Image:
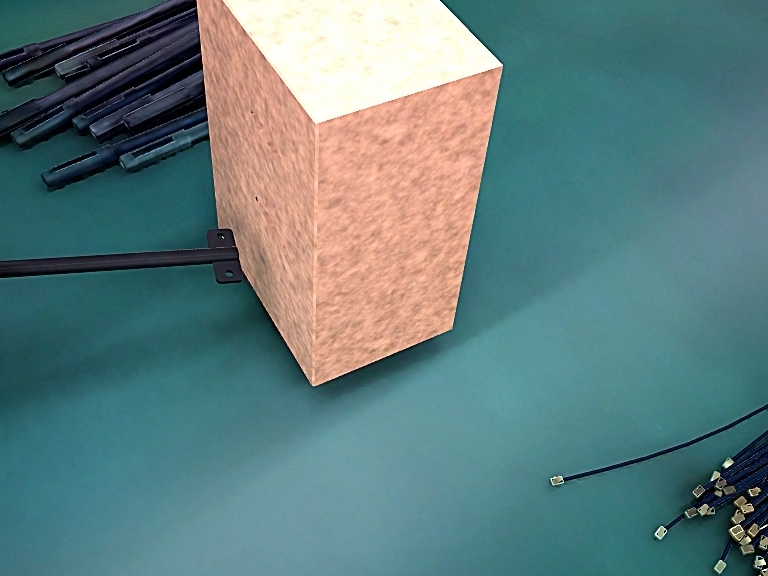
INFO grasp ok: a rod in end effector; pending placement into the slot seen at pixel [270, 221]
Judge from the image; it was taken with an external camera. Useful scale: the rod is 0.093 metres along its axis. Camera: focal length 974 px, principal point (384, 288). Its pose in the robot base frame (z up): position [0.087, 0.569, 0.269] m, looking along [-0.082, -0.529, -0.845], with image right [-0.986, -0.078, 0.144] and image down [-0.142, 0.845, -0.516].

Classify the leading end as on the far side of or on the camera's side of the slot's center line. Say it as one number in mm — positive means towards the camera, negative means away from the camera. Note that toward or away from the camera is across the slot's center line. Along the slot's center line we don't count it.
-9

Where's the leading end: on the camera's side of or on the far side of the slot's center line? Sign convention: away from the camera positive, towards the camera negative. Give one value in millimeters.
+9

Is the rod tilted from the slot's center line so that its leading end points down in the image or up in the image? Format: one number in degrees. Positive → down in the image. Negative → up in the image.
+15

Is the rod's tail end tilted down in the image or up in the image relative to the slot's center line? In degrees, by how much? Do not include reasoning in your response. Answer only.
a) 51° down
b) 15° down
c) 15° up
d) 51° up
c

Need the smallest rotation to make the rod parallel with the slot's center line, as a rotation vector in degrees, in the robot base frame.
[-4, 6, 13]

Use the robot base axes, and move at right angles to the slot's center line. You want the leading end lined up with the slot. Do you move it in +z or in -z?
+z

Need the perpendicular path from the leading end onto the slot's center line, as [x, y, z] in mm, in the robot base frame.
[-0.1, 0.1, 10.8]
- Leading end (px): (237, 254)
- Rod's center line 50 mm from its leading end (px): (47, 266)
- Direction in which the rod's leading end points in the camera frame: [0.93, -0.08, 0.36]
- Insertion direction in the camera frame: [0.87, -0.34, 0.36]
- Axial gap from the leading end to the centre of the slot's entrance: 9 mm
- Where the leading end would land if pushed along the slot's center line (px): (268, 243)
